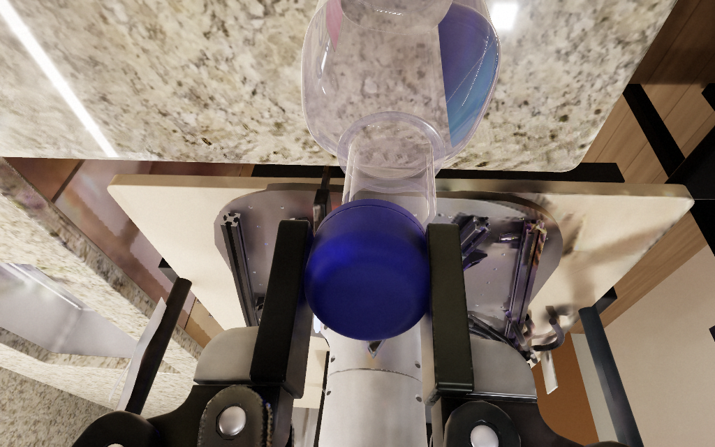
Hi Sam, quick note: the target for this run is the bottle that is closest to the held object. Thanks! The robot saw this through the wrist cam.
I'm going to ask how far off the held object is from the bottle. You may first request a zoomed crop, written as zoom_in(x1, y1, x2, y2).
zoom_in(290, 150, 510, 370)
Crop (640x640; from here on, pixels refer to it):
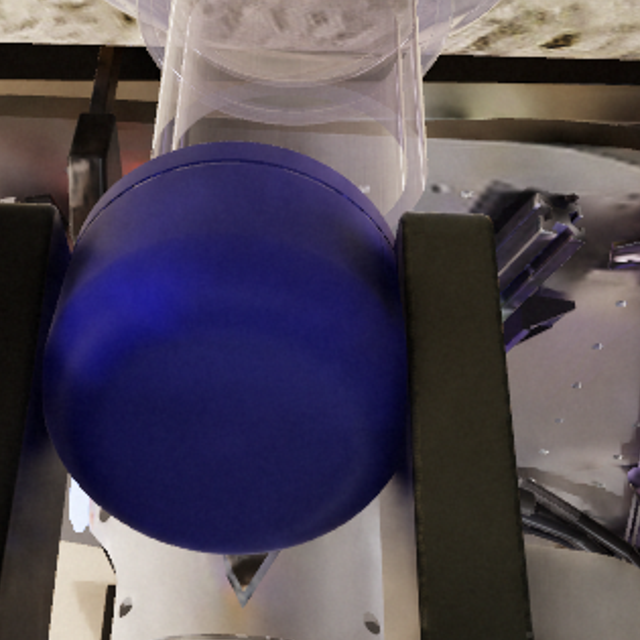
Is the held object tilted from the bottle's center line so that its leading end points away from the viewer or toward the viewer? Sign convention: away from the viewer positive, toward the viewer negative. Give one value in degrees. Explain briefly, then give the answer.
If it were straight, the held object would be seen about 57° from end-on
It's seen about 32° from end-on
Its back end leans 57 - 32 = 25° toward the viewer, so its leading end points away from the viewer
Answer: +25
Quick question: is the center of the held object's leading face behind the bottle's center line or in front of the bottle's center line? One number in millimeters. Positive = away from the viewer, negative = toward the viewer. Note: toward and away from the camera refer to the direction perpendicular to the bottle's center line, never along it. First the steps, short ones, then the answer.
Leading end at (236, 292), bottle at (287, 176)
Gap along the axis ≈ 9.0 mm
Pushed straight on, it lands at (241, 213)
Its miss has a component of 39.8 px away from the viewer
Scale that way ≈ 6.52 px/mm
Offset = 39.8 / 6.52 = 6.1 mm
Answer: +6.1
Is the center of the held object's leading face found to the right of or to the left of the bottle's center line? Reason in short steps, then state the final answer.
Leading end at (236, 292), bottle at (287, 176)
Gap along the axis ≈ 9.0 mm
Pushed straight on, it lands at (241, 213)
Its miss has a component of 44.3 px to the left
Scale that way ≈ 10.65 px/mm
Offset = 44.3 / 10.65 = 4.2 mm
Answer: Left
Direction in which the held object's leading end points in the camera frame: [0.08, -0.46, 0.88]
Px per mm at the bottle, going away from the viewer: 6.9
